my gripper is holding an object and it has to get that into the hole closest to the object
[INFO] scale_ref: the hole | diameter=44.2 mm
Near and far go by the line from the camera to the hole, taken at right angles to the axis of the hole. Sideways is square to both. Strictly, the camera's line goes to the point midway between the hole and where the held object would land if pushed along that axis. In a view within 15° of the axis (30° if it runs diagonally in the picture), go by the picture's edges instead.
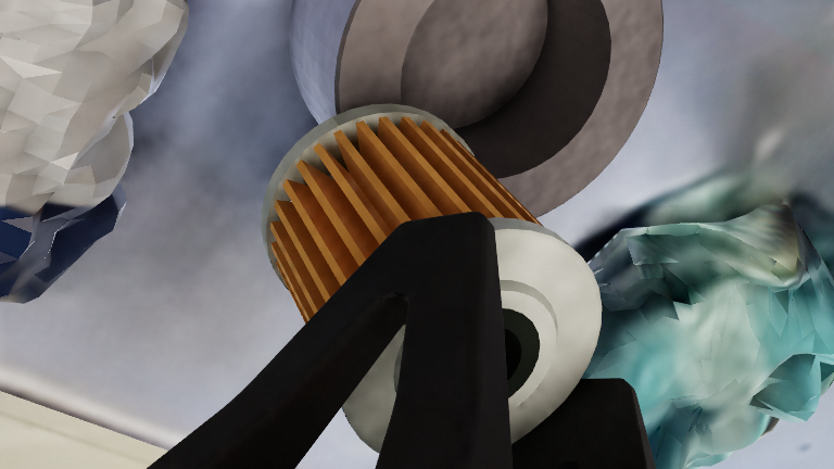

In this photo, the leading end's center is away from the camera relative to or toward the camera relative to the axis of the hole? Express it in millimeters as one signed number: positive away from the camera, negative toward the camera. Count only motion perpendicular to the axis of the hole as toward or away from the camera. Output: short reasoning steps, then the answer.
Leading end at (372, 210), hole at (509, 73)
Gap along the axis ≈ 2.4 mm
Pushed straight in, it lands at (368, 204)
Its miss has a component of 8.7 px toward the camera
Scale that way ≈ 4.4 px/mm
Offset = 8.7 / 4.4 = 2.0 mm
=> -2.0
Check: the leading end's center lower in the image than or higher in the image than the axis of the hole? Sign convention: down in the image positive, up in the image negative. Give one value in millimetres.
+36.6
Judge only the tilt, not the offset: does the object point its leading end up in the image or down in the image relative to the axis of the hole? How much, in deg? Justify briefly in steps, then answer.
Leading end at (372, 210)
10 mm back along its center line: (390, 235)
If it were straight, that would be at (390, 234)
The difference has a component of 0.7 px down in the image
At about 5.49 px/mm, that's 0.7 / 5.49 = 0.1 mm
Its tail end leans asin(0.1 / 10) = 1° that way, so its leading end points up in the image
=> up, 1°
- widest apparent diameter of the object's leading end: 227 px
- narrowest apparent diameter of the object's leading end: 188 px
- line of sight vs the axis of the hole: 34°
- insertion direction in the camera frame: [-0.37, -0.47, 0.80]
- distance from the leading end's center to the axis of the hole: 36.6 mm
